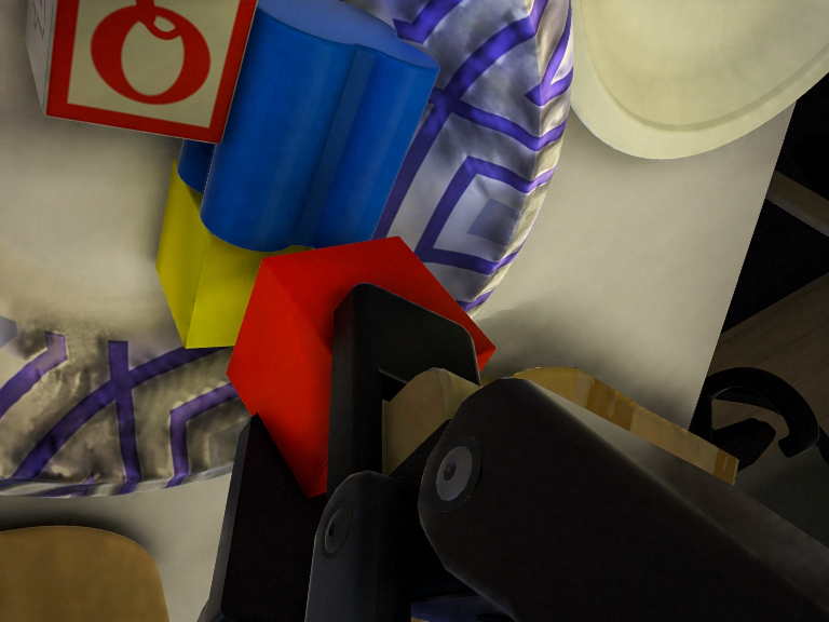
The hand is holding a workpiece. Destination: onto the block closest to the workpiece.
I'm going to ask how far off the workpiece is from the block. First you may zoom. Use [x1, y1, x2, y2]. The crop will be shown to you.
[90, 60, 460, 430]
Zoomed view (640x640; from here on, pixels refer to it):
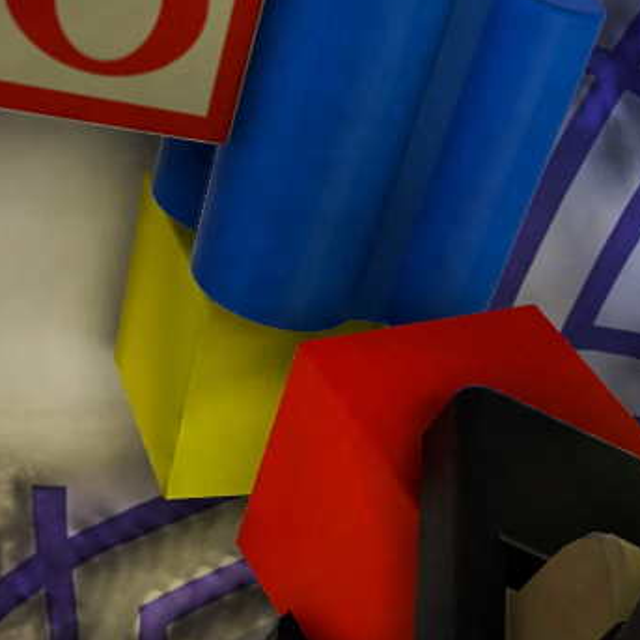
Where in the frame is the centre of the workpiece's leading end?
(385, 421)
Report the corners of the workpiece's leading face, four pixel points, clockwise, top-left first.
(297, 340), (535, 301), (449, 481), (233, 543)
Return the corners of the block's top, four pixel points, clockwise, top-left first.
(205, 297), (446, 307), (383, 489), (162, 503)
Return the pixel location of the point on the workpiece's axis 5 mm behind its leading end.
(409, 455)
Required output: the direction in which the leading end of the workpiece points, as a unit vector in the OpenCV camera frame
[-0.58, -0.70, 0.42]
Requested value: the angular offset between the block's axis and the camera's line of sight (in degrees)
43
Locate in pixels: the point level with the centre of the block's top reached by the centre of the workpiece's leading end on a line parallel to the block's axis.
(329, 328)
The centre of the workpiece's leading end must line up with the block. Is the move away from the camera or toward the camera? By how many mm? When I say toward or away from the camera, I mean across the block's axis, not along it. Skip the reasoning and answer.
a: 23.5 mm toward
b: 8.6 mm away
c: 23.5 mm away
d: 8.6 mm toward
b
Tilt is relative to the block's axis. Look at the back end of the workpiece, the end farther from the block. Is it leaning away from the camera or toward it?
Away
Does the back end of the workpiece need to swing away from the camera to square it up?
No
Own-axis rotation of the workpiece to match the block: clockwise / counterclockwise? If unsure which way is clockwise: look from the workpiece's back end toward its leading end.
Clockwise
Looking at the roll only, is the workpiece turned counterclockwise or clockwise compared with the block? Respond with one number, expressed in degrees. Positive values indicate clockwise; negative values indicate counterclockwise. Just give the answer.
-3
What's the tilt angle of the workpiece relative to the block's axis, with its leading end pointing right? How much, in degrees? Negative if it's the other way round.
-5
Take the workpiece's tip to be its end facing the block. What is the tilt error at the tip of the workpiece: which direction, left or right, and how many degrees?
Left, 5°
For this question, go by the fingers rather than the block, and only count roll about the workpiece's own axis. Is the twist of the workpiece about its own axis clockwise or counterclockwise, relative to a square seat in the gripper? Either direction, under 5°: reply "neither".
Counterclockwise
